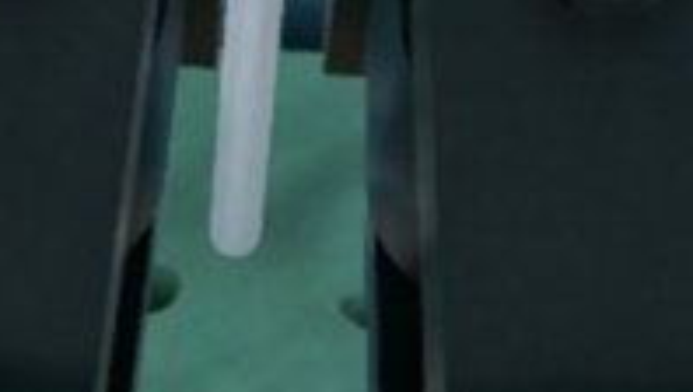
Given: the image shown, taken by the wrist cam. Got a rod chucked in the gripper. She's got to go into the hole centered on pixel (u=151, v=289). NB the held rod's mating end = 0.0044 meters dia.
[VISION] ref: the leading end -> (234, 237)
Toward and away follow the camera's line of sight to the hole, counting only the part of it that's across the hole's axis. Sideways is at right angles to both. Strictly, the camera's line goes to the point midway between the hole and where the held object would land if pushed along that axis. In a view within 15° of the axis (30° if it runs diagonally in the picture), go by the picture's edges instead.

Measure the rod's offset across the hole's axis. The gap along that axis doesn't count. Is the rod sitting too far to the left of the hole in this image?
No

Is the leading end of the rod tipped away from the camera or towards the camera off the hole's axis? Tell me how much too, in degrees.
13 deg away

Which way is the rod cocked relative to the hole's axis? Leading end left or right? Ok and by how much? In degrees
11 deg left

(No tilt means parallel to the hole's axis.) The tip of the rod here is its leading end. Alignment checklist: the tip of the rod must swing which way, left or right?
right

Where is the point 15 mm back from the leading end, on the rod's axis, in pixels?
(242, 150)

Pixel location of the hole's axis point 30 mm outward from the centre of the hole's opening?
(55, 71)

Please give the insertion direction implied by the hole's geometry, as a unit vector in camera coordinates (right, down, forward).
[0.17, 0.63, 0.75]

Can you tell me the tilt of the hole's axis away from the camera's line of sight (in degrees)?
38

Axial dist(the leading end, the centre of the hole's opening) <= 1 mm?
no

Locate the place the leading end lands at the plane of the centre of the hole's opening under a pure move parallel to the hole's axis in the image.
(243, 261)

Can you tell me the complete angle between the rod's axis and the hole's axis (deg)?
17
